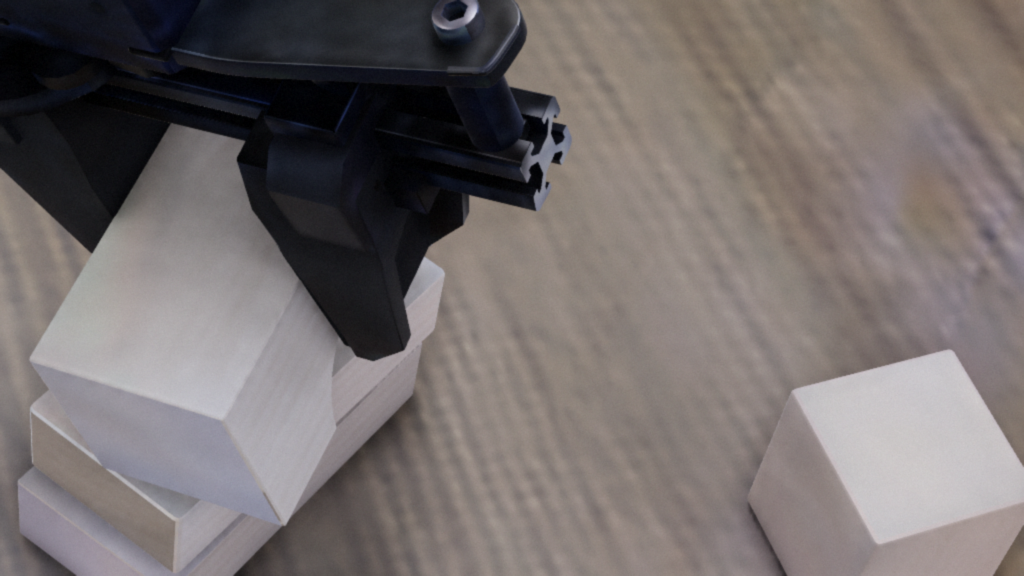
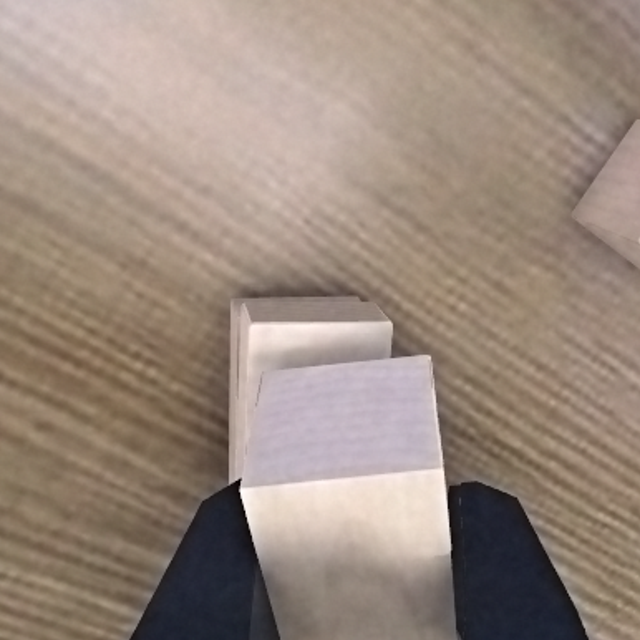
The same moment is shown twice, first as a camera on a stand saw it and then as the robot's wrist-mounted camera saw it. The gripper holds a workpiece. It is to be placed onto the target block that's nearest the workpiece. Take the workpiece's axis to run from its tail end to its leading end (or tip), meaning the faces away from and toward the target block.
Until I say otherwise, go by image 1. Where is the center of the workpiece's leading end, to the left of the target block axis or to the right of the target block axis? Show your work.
Leading end at [292, 313], target block at [245, 334]
Gap along the axis ≈ 12.0 mm
Pushed straight on, it lands at [287, 363]
Its miss has a component of 44.0 px to the right
Scale that way ≈ 6.85 px/mm
Offset = 44.0 / 6.85 = 6.4 mm
=> Right
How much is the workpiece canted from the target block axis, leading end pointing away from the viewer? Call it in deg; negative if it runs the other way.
5
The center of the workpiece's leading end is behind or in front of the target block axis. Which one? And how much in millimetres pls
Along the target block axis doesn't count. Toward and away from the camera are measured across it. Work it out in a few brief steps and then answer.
Image 1: leading end at [292, 313], target block at [245, 334]
Image 2: leading end at [366, 491], target block at [315, 465]
Let g be the gap along the axis, d the offset away from image 1's camera, and s the offset to the right in image 1
s ≈ 6.4 mm
In image 1 it looks 3.5 mm out along the axis: 0.6 g + 0.8 d - 0.01 s = 3.5
In image 2 it looks 8.5 mm out along the axis: 0.5 g - 0.84 d - 0.21 s = 8.5
Solving: g = 12.0 mm, d = -4.6 mm
=> 4.6 mm in front
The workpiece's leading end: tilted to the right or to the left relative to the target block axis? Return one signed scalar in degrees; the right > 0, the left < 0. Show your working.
Leading end at [292, 313]
20 mm back along its center line: [252, 234]
If it were straight, that would be at [303, 224]
The difference has a component of 49.3 px to the left
At about 7.44 px/mm, that's 49.3 / 7.44 = 6.6 mm
Its tail end leans asin(6.6 / 20) = 19° that way, so its leading end points to the right
=> 19
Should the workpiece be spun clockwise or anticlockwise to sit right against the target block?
clockwise
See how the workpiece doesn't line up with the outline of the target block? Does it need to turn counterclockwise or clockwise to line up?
clockwise
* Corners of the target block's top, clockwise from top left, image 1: [23, 404], [304, 169], [450, 270], [179, 523]
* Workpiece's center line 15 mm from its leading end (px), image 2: [367, 553]
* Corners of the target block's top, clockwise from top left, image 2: [247, 322], [396, 321], [373, 589], [237, 604]
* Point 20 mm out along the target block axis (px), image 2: [335, 517]
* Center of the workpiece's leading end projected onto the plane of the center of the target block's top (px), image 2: [352, 462]
